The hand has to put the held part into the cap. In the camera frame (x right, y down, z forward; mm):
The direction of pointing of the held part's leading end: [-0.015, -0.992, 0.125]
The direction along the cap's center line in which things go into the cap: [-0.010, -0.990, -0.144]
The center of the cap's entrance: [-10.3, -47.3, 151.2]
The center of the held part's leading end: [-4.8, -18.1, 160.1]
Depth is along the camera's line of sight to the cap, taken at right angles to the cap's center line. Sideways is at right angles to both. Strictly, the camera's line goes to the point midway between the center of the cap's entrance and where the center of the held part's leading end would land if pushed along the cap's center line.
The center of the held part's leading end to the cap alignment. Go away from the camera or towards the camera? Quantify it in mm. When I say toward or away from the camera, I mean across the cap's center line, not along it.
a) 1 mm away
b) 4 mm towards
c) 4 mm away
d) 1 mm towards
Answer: b
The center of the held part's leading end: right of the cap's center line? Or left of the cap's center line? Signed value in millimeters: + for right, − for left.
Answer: 5
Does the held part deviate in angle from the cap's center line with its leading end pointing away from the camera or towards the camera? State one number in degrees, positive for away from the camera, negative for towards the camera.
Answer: 15.4
